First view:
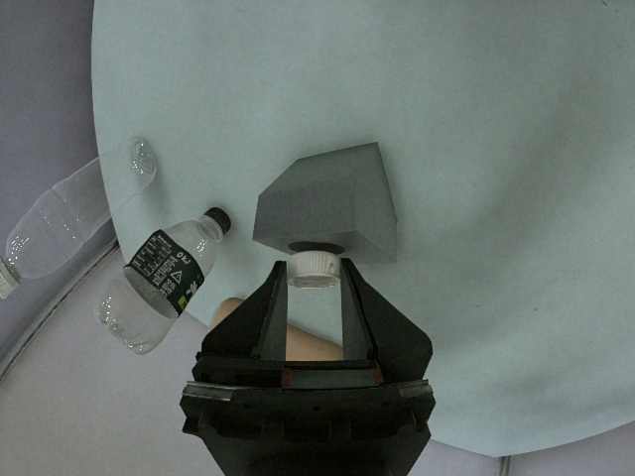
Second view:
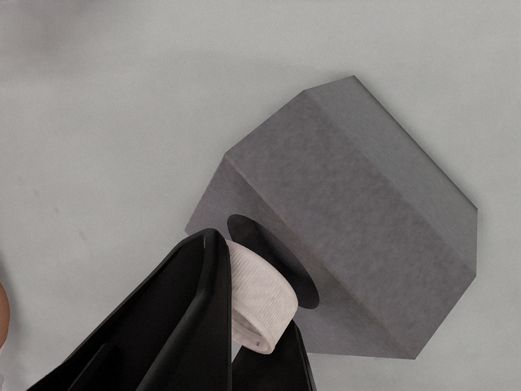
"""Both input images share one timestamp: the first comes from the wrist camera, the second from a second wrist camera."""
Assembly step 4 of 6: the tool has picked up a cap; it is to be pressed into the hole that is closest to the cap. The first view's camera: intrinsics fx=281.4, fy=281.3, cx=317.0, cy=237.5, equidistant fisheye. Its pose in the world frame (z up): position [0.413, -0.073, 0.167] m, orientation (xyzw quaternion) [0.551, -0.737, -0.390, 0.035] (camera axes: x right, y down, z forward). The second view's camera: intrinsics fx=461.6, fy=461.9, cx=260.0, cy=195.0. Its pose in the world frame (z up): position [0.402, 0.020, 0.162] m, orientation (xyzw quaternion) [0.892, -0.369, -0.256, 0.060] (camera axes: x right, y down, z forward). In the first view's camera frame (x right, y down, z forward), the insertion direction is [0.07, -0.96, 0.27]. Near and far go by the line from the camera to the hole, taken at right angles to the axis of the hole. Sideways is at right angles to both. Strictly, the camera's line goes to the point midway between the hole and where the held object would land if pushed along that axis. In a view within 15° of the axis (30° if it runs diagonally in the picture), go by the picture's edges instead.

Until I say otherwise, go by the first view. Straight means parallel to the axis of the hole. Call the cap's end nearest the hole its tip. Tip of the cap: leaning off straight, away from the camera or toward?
Away

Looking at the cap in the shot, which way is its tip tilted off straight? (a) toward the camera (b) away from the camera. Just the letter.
b

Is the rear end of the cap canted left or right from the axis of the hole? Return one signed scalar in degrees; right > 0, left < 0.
5

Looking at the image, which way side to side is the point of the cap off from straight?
Left

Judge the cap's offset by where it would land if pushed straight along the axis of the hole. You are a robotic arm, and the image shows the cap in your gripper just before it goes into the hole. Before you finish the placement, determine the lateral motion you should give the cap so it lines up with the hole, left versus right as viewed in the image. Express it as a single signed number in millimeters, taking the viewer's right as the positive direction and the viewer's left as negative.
+1.6 mm
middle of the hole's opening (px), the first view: (316, 248)
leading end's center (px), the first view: (313, 258)
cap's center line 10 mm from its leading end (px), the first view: (313, 275)
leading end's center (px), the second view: (253, 273)
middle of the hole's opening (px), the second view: (270, 262)
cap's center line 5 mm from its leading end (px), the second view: (242, 288)
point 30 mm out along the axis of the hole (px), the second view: (187, 344)
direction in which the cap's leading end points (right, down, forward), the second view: [0.56, -0.69, 0.46]
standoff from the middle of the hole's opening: 6.0 mm
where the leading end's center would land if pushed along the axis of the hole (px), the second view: (268, 258)
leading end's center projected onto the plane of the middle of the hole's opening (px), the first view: (314, 248)
